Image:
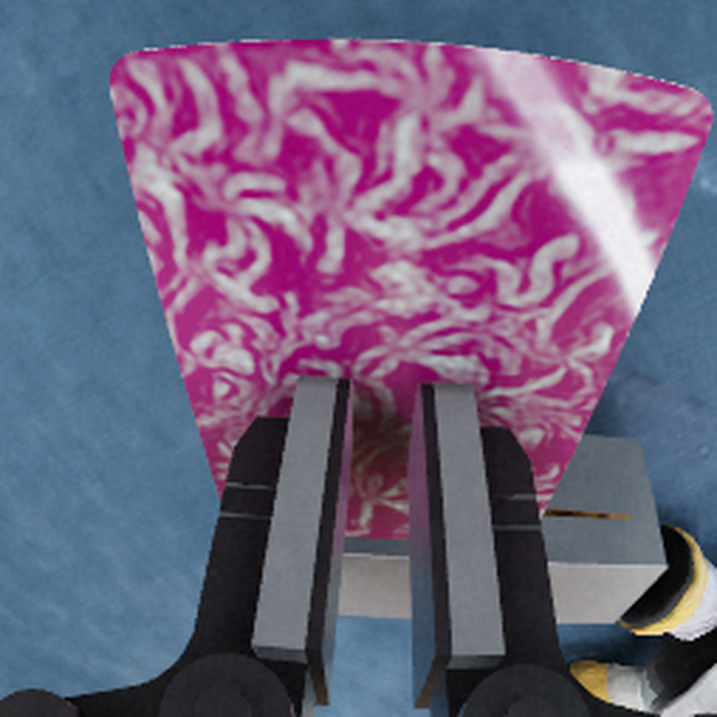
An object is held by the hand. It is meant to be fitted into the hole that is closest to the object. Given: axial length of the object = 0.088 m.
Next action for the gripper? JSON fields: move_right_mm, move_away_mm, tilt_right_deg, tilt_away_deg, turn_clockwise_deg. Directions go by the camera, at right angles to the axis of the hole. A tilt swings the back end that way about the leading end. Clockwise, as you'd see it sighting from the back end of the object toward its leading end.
{"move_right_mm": 23.2, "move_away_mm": 27.9, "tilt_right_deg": -1, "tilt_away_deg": 0, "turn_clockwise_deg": 0}

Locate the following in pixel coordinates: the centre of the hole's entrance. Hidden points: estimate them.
[497, 510]

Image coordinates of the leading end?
[378, 538]

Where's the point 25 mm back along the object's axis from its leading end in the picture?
[385, 463]

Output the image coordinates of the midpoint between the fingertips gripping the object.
[381, 463]

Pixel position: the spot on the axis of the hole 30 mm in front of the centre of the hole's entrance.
[525, 433]

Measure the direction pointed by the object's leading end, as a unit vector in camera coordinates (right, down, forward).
[-0.03, 0.58, 0.81]

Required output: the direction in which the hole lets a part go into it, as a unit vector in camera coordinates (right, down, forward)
[-0.02, 0.59, 0.81]

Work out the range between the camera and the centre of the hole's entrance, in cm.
15.1 cm

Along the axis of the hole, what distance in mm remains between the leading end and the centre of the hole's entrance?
23.0 mm

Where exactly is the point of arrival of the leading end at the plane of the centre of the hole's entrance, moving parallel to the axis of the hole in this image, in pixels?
[374, 587]
